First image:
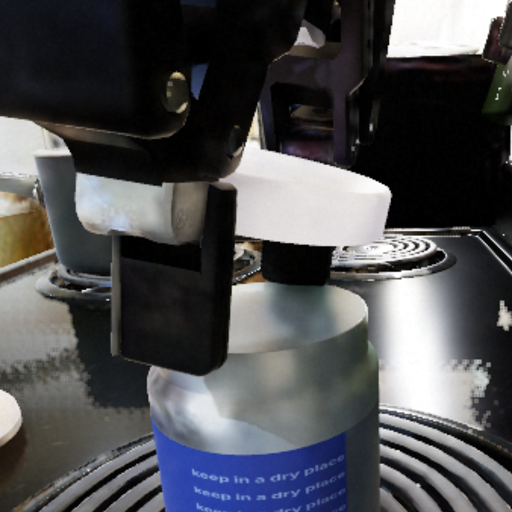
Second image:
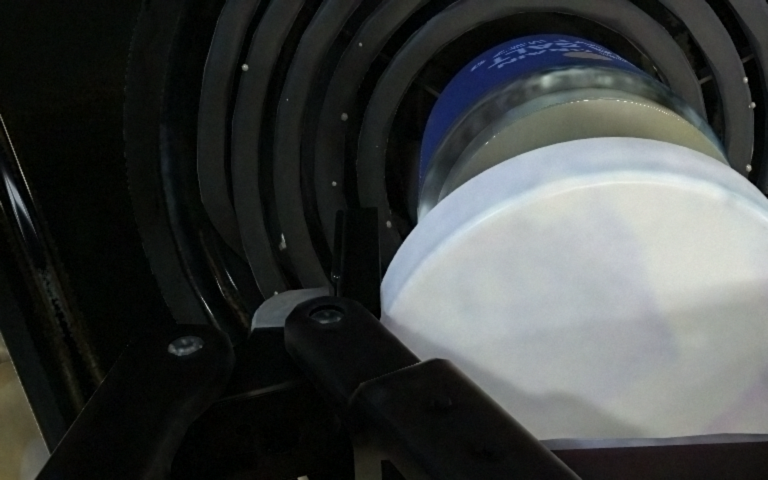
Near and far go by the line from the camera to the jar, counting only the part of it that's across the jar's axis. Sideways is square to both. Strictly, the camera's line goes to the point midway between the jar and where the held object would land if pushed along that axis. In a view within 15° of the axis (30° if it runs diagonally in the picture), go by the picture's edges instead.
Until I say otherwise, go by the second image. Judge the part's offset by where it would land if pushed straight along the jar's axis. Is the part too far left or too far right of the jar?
left
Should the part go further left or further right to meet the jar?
right
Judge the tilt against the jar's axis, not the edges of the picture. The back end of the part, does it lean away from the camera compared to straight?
Yes
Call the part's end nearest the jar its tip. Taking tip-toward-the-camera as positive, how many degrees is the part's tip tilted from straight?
14 degrees
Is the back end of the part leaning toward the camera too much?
No
